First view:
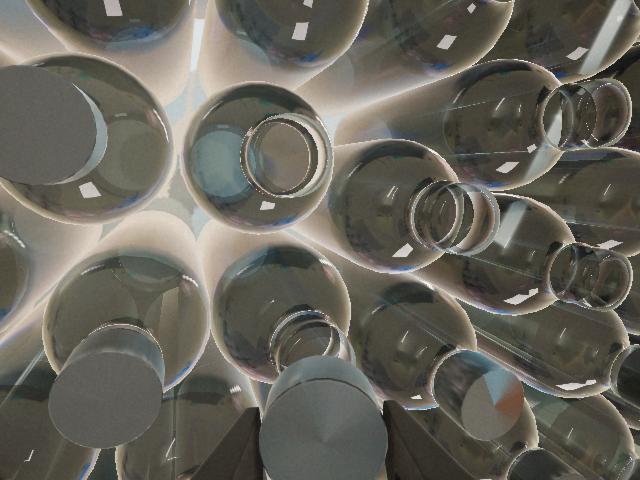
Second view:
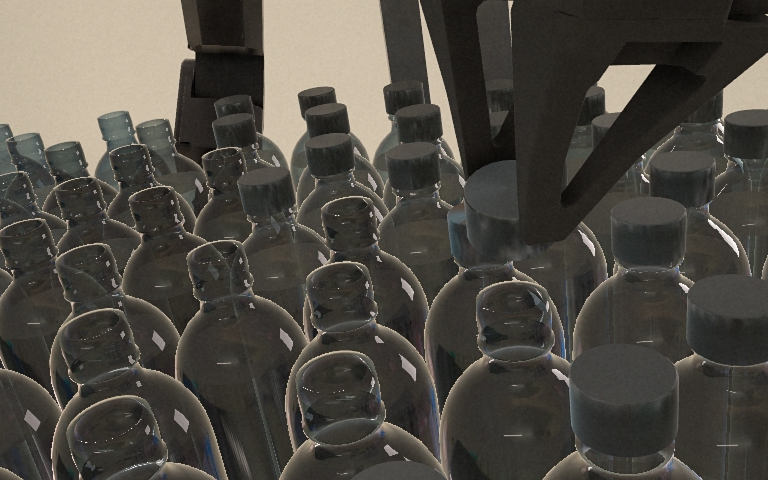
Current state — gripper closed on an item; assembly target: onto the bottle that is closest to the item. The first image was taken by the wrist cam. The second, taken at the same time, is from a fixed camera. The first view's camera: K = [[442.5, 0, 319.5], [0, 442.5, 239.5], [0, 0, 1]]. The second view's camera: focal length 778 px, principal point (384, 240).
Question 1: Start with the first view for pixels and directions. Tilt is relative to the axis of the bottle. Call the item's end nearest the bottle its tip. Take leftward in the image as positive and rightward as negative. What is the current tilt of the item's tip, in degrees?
-16°

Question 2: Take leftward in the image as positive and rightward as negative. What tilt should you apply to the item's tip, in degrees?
16°

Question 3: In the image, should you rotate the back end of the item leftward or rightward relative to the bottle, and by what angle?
Rightward, 16°

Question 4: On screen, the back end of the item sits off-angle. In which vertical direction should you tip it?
Down

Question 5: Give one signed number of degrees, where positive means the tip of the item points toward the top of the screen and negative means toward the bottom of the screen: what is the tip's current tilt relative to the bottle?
-7

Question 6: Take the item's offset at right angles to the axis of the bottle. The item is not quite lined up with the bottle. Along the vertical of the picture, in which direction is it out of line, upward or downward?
Upward

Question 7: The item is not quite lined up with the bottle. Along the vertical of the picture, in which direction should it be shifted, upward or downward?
Downward

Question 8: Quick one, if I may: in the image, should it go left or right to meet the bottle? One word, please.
right

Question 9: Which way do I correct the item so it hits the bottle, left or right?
right
